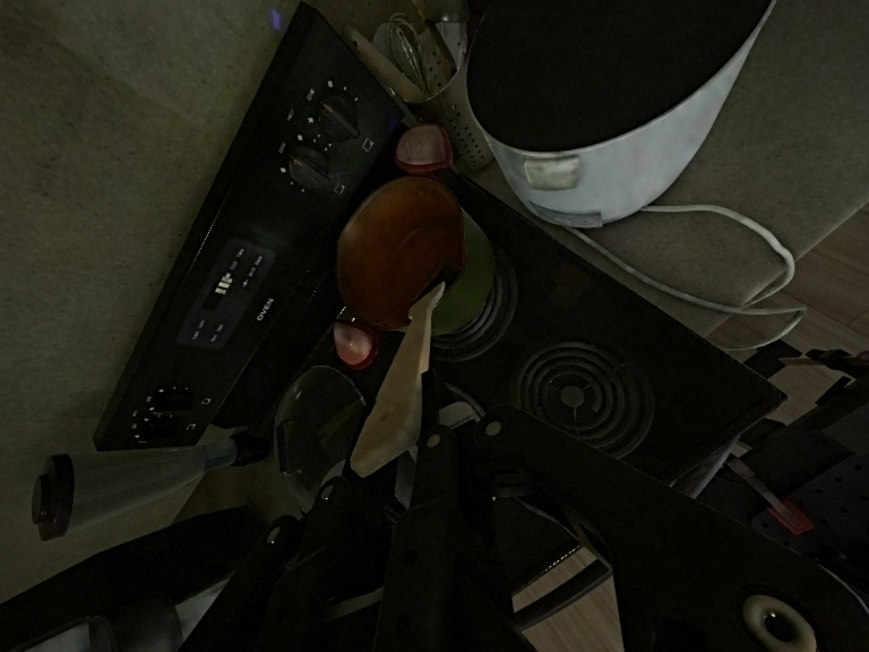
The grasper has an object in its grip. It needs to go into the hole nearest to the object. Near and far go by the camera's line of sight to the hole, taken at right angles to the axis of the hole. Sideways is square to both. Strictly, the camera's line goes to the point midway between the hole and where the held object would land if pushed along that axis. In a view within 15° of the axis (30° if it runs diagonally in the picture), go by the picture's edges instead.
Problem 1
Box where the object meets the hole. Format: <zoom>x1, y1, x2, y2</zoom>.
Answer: <zoom>320, 240, 490, 410</zoom>
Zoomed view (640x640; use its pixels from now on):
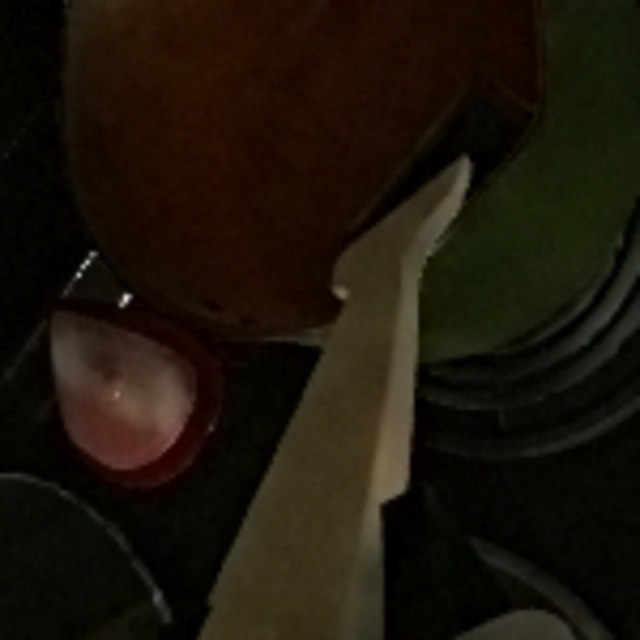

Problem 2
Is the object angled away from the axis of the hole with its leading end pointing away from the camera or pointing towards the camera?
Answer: away

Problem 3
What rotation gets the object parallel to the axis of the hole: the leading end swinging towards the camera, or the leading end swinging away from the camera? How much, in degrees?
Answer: towards, 10 degrees

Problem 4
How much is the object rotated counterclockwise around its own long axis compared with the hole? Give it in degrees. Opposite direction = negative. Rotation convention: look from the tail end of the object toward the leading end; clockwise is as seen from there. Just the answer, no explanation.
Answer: -13

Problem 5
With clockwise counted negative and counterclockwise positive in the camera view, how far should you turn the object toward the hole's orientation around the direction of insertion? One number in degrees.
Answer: +13°

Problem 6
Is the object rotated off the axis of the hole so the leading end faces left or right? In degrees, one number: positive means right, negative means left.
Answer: -1

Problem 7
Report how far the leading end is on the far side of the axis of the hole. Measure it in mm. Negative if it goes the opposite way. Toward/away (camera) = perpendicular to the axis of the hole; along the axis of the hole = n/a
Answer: -5

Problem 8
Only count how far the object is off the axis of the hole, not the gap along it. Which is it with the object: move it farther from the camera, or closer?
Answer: Move it farther from the camera, 5 mm.
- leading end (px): x=407, y=203
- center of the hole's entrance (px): x=419, y=174
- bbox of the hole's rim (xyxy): [373, 117, 468, 229]
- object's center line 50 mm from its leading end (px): x=398, y=231
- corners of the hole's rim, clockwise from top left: x=459, y=117, x=468, y=124, x=381, y=229, x=373, y=222
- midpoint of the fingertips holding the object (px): x=336, y=614
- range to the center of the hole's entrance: 42.6 cm

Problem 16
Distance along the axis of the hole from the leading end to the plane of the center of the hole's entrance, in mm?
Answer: Can't tell exactly from this far: roughly 9 to 53 mm. A closer look would help.
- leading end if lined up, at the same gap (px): x=403, y=215
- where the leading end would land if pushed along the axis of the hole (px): x=422, y=164
